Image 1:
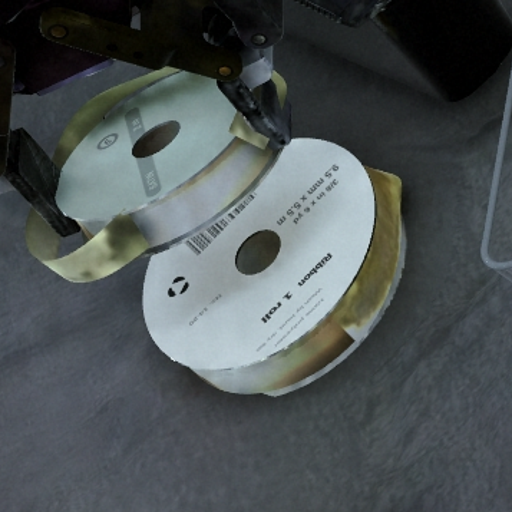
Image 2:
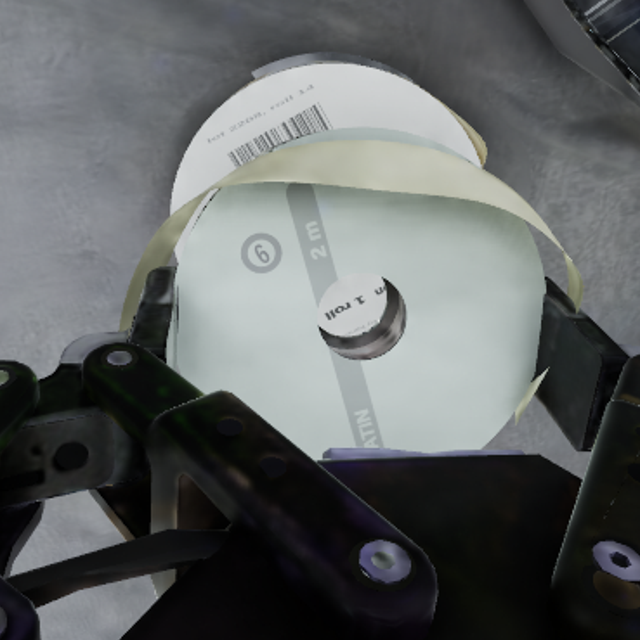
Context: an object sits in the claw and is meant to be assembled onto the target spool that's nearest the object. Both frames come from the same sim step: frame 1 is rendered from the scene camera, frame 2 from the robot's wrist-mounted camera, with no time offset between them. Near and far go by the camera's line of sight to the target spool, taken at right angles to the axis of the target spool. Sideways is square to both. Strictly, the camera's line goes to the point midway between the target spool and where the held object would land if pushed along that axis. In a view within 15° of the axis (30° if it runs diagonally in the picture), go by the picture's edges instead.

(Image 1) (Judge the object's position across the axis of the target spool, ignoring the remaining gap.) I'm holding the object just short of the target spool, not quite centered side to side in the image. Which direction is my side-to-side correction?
Rightward.
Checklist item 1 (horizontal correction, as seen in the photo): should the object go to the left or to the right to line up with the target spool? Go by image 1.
Right
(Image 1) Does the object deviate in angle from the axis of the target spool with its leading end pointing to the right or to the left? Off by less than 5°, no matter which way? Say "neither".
left
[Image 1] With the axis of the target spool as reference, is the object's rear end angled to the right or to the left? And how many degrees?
right, 8°
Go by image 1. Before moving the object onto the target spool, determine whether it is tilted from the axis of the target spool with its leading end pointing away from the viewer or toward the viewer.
toward
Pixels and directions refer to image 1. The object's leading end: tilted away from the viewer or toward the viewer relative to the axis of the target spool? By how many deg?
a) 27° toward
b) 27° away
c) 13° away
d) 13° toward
d
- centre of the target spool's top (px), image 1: [256, 251]
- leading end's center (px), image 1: [184, 181]
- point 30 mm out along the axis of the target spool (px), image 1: [211, 205]
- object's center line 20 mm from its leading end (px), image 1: [155, 138]
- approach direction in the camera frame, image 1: [0.52, 0.54, 0.66]
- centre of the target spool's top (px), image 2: [329, 225]
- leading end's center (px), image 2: [346, 297]
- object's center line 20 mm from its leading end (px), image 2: [361, 317]
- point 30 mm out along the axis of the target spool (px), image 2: [342, 267]
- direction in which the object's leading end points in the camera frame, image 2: [-0.07, -0.11, 0.99]
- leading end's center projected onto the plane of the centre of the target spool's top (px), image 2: [327, 227]
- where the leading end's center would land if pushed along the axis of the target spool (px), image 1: [254, 253]
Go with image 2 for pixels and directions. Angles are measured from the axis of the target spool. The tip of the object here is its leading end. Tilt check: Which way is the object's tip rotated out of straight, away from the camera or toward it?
The tip is rotated 14° away from the camera.
